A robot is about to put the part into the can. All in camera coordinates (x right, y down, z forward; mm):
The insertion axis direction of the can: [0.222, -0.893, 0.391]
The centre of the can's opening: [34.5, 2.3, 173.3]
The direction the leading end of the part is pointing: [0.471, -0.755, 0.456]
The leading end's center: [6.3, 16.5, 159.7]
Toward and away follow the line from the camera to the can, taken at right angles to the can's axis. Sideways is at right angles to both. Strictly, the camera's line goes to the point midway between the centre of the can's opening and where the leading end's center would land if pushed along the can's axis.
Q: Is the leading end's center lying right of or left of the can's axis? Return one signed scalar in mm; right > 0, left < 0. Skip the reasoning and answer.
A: -23

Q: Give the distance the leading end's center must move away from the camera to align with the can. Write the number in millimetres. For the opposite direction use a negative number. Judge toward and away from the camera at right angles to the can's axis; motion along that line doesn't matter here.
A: +8

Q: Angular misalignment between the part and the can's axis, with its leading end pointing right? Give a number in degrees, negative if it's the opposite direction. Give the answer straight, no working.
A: +15.1

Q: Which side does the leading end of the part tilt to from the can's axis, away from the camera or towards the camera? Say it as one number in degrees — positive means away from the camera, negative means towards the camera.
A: +7.5
